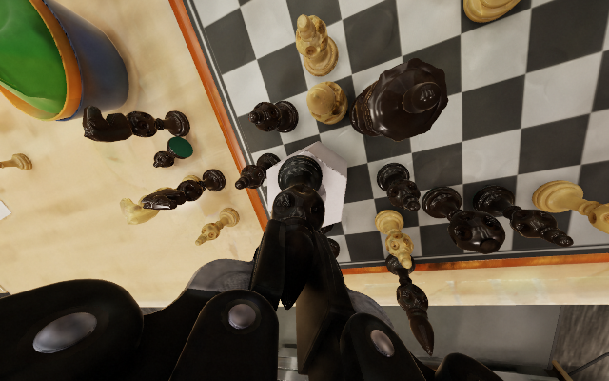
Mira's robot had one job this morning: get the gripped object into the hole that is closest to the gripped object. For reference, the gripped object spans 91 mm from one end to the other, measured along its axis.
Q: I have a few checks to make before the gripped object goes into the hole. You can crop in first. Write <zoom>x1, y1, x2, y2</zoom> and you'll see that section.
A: <zoom>40, 51, 370, 381</zoom>
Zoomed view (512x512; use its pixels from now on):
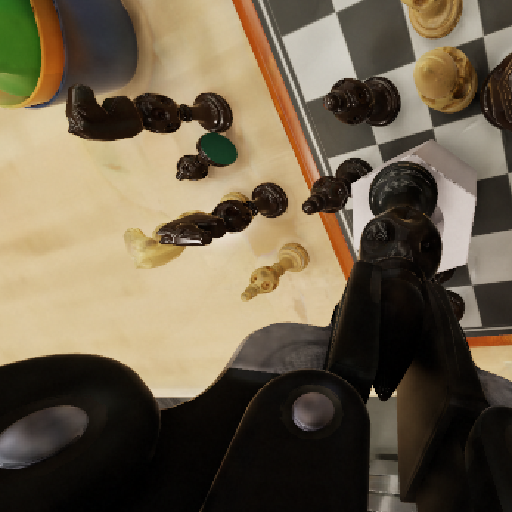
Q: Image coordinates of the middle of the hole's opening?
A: (409,224)
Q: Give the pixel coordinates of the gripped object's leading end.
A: (404,193)
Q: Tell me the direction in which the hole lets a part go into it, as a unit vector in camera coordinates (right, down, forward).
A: [0.21, -0.36, 0.91]
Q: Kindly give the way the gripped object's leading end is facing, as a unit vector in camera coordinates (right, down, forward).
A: [0.01, -0.47, 0.89]
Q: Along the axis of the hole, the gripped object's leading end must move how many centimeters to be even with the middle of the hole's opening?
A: 0.49 cm
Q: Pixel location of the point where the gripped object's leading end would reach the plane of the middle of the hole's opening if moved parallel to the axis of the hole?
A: (406,190)
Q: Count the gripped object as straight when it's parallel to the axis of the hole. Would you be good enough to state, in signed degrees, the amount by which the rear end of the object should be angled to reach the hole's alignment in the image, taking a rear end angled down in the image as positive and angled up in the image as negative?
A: -6°
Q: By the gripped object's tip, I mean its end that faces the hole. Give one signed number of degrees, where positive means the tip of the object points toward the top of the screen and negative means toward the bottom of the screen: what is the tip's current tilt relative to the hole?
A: 6
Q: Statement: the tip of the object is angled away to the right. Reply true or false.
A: false
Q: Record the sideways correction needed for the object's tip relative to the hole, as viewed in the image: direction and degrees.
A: Right, 11°
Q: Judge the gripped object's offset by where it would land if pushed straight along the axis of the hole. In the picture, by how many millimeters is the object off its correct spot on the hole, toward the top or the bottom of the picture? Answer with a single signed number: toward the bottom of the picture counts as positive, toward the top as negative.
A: -17.7 mm
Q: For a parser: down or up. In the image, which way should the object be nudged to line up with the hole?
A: down
